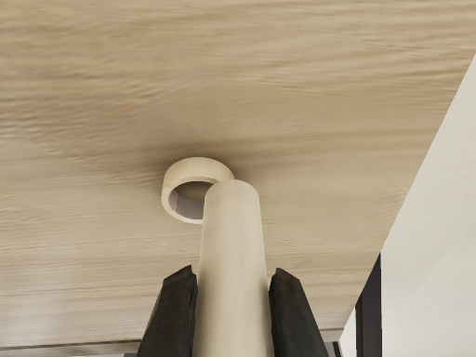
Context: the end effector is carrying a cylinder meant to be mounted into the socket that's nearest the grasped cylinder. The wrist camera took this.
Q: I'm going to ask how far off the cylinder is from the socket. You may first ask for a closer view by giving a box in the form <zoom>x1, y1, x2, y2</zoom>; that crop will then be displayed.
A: <zoom>70, 77, 350, 357</zoom>
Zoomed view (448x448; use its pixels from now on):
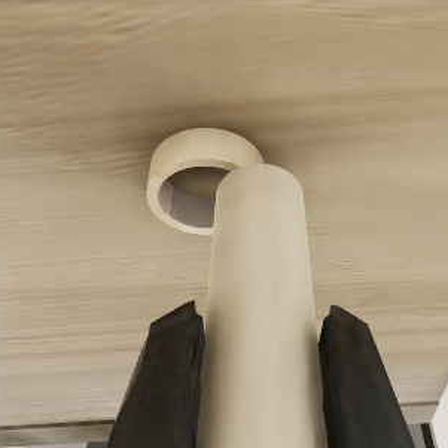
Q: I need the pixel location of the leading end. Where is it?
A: [259, 197]
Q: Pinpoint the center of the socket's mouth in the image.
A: [206, 199]
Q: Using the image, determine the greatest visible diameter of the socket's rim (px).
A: 95 px
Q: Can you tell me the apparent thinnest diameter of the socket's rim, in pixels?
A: 61 px
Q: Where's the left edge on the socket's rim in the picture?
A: [158, 199]
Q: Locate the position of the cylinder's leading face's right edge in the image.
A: [302, 198]
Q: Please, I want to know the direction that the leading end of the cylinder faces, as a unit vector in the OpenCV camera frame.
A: [-0.02, -0.62, 0.79]
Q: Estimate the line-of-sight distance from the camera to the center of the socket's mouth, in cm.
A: 18.6 cm
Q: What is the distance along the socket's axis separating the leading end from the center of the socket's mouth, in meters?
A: 0.003 m
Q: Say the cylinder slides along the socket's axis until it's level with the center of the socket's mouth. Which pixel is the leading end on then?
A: [259, 189]
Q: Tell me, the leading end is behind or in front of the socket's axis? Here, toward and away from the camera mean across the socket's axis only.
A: in front
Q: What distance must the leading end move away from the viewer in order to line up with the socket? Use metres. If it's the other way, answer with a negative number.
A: 0.006
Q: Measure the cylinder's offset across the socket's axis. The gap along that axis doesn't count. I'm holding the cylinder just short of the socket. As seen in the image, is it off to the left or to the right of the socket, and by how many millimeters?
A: To the right, 18 mm
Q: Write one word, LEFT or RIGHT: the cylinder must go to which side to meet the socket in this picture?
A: LEFT
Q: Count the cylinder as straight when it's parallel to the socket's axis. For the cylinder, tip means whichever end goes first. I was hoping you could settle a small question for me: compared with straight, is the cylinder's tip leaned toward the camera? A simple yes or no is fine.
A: No
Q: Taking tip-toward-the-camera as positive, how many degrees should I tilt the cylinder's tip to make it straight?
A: 7 degrees
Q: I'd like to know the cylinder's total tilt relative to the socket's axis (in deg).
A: 8°
